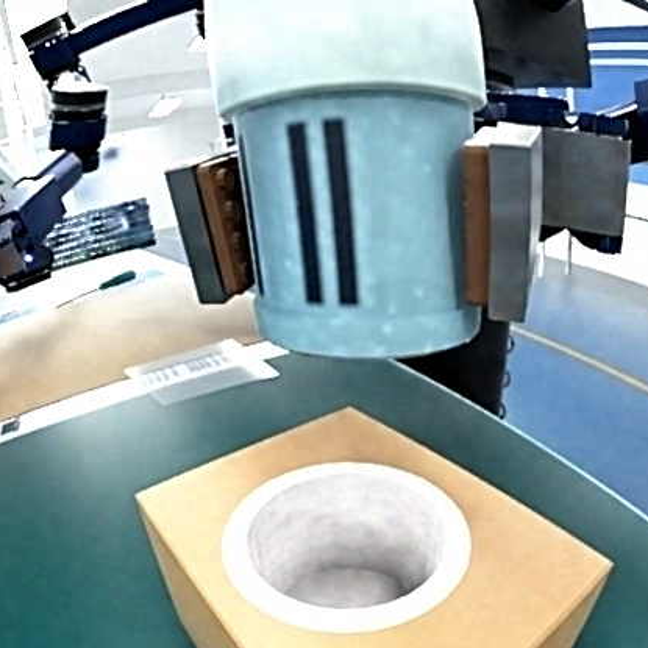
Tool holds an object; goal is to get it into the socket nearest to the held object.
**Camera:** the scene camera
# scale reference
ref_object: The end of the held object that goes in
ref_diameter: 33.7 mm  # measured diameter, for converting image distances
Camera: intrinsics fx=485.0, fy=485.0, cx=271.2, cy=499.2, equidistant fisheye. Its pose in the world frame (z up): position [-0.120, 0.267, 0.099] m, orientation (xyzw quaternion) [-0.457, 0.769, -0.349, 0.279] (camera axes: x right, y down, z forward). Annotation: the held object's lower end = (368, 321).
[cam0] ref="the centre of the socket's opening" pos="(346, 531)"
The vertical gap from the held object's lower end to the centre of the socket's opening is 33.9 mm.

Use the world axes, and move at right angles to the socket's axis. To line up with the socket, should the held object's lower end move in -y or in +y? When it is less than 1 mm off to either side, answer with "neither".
+y
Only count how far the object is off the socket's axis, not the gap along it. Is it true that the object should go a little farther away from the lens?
No
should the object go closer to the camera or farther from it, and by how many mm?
closer to the camera, 9 mm
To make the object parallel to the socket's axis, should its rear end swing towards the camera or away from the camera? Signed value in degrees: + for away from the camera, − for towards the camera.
0
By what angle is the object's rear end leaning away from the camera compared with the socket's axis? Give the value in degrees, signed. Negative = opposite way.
0
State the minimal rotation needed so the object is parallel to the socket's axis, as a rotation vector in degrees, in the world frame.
[0, 0, 0]
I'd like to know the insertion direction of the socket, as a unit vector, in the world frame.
[0.00, 0.00, -1.00]
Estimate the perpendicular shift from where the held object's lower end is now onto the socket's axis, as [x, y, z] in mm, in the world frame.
[-5.4, 8.7, 0.0]
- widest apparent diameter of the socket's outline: 202 px
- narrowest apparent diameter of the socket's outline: 136 px
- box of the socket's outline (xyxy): [245, 473, 446, 610]
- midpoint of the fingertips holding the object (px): (340, 224)
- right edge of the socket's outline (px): (446, 531)
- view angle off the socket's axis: 49 degrees
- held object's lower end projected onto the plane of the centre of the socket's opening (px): (369, 498)
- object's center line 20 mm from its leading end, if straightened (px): (361, 191)
